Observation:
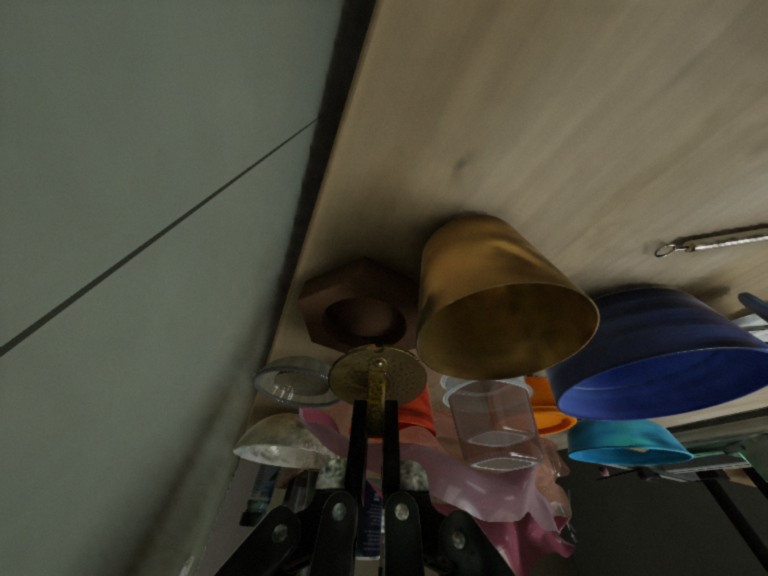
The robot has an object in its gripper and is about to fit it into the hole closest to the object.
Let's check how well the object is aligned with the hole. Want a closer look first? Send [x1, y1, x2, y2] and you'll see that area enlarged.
[280, 250, 530, 500]
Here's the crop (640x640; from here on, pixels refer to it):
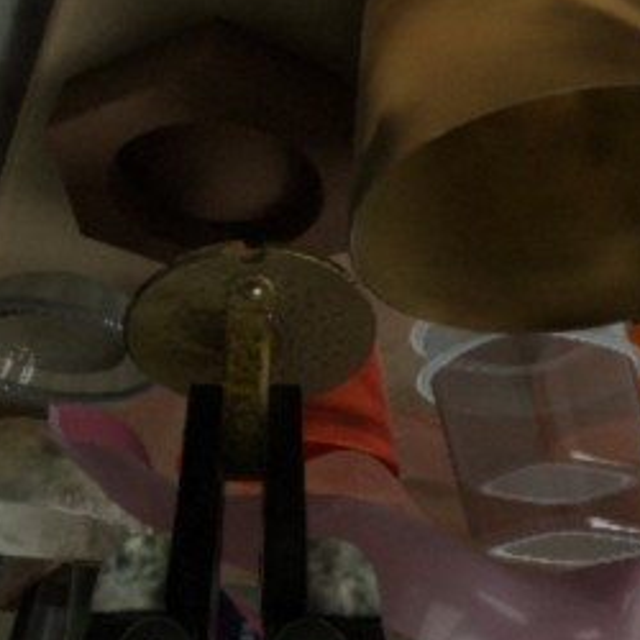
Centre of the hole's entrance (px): (215, 196)
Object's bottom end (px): (250, 324)
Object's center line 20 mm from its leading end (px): (252, 404)
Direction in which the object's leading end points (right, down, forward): [-0.04, -0.54, 0.84]
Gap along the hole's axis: 34.3 mm
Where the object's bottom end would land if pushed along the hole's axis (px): (258, 206)
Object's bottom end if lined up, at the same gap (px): (201, 314)

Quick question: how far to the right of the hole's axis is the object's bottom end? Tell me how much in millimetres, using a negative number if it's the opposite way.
11.9

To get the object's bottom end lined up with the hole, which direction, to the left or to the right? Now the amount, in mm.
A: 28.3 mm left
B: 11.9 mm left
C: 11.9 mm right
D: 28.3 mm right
B

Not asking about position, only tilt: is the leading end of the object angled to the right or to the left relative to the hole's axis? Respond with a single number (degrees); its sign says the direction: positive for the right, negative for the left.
-4

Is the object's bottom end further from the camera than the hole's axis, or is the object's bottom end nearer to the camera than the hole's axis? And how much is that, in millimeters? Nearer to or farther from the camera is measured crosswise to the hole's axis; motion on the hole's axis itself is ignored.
2.8 mm further

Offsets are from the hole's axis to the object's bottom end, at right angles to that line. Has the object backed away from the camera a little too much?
Yes

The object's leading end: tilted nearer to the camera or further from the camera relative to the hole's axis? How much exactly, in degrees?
12° further

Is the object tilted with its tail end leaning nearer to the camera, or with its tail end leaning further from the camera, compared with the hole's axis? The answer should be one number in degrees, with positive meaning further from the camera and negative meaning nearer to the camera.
-12
